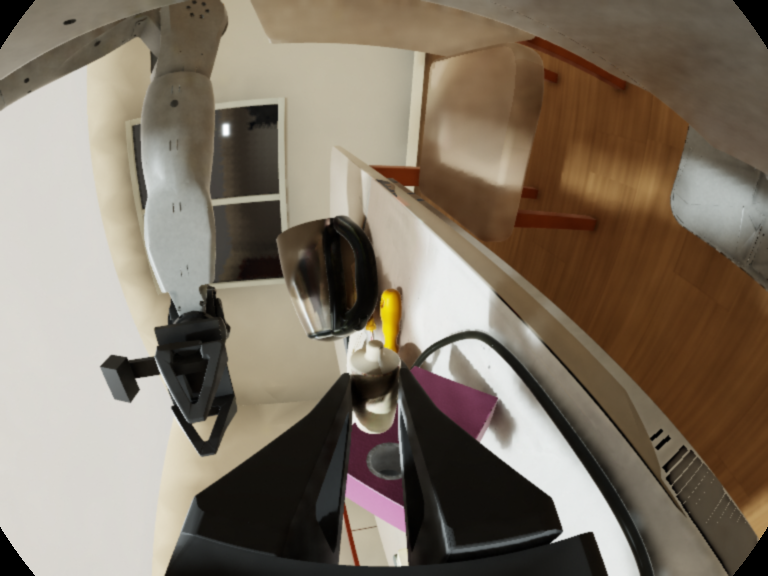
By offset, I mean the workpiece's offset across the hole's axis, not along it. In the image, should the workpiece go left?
No
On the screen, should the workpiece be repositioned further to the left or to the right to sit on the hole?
It should be repositioned further to the right.
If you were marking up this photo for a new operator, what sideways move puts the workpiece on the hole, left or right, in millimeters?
Right, 8.1 mm
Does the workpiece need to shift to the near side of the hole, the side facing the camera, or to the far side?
far
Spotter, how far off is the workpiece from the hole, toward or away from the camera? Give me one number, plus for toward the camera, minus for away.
+3.7 mm
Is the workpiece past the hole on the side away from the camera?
No
